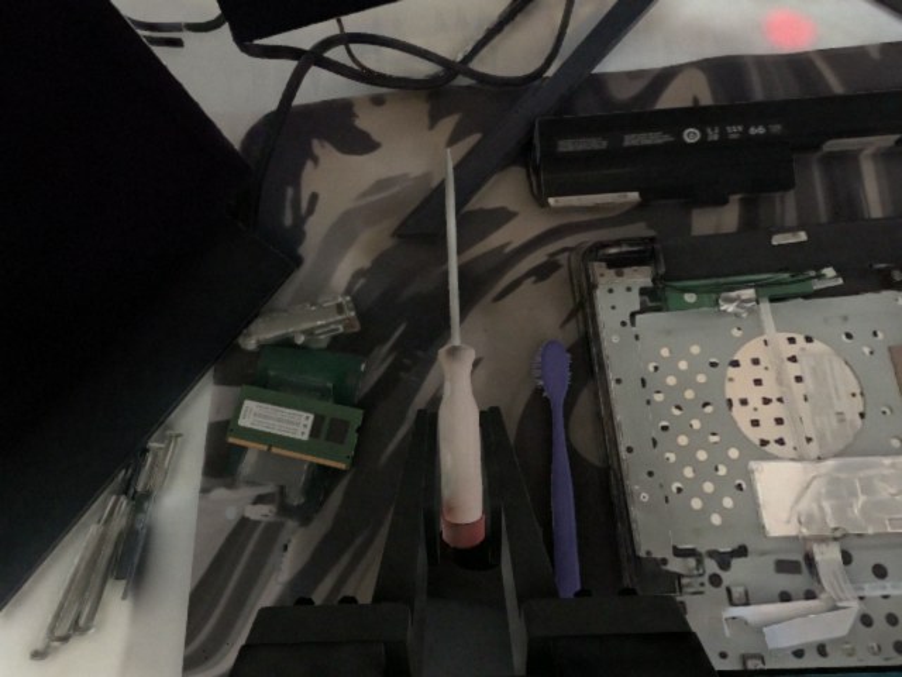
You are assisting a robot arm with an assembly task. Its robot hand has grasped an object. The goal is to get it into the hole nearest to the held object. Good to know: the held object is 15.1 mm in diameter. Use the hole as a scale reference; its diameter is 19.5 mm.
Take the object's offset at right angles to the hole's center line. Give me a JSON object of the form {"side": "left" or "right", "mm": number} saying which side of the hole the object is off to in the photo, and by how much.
{"side": "left", "mm": 4.6}
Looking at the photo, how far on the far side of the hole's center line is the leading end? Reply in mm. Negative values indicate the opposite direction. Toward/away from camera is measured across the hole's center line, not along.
4.8
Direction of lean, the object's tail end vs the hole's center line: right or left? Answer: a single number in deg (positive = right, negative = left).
-1
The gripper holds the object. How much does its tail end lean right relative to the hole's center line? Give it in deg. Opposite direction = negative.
-1
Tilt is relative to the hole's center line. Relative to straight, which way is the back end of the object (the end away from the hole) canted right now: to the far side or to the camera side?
Far side
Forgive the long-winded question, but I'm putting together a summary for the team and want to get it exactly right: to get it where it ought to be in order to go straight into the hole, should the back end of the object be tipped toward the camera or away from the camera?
Toward
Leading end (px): (463,538)
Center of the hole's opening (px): (477,550)
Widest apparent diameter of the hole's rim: 58 px
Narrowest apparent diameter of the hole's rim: 39 px
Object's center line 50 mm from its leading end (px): (458,398)
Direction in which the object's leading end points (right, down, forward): [0.04, 1.00, 0.05]
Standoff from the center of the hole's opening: 0.7 mm
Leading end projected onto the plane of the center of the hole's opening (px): (463,540)
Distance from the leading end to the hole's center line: 6.6 mm
